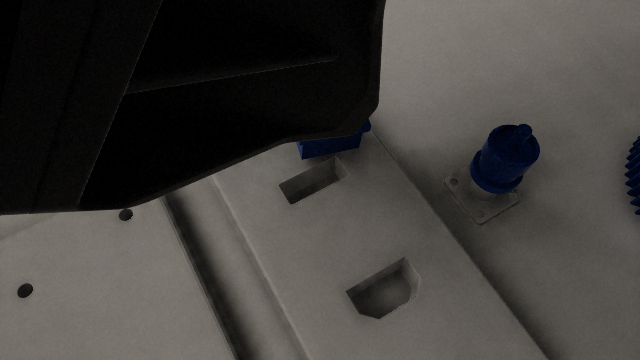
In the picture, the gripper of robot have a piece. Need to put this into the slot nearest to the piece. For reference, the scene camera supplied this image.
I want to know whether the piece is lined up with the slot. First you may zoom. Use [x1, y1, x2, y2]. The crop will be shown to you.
[220, 40, 420, 240]
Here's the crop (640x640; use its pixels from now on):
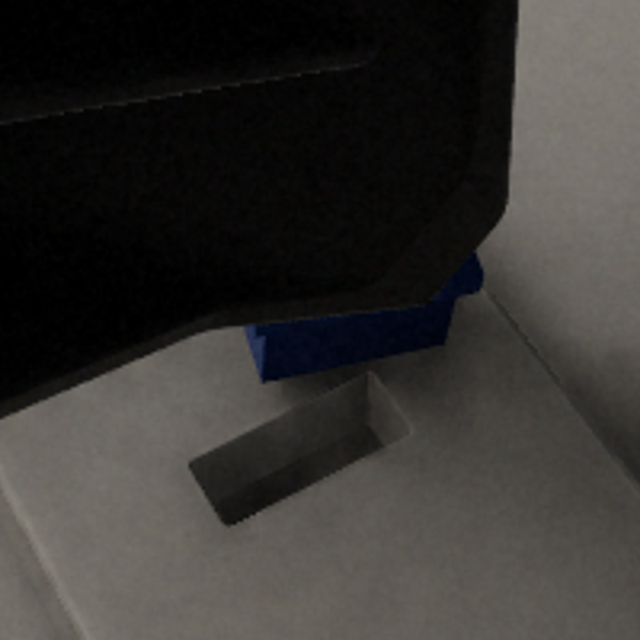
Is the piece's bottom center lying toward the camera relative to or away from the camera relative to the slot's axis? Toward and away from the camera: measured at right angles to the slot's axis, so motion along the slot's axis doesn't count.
Away
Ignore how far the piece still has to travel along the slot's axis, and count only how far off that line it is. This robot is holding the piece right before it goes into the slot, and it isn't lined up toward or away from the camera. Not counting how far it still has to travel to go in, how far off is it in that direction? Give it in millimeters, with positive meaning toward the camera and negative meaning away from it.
-11.3 mm
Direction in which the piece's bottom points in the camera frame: [-0.07, 0.51, 0.86]
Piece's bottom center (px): [344, 336]
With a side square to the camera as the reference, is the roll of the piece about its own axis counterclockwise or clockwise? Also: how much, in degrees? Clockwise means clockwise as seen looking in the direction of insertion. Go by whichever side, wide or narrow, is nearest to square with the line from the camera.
24° counterclockwise
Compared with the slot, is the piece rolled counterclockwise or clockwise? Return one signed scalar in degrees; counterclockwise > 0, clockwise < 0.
-13
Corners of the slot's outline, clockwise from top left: [186, 462], [371, 369], [414, 430], [226, 528]
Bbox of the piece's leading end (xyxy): [243, 291, 445, 383]
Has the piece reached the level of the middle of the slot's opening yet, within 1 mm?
Yes
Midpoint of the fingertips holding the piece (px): [428, 197]
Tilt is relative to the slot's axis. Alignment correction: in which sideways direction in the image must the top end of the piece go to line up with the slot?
Left
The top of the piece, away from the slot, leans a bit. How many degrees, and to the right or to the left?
4° to the right
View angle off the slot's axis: 28°
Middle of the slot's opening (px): [301, 446]
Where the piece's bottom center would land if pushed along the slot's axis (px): [344, 340]
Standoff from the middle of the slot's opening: 0.8 mm
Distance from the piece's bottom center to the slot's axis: 12.0 mm
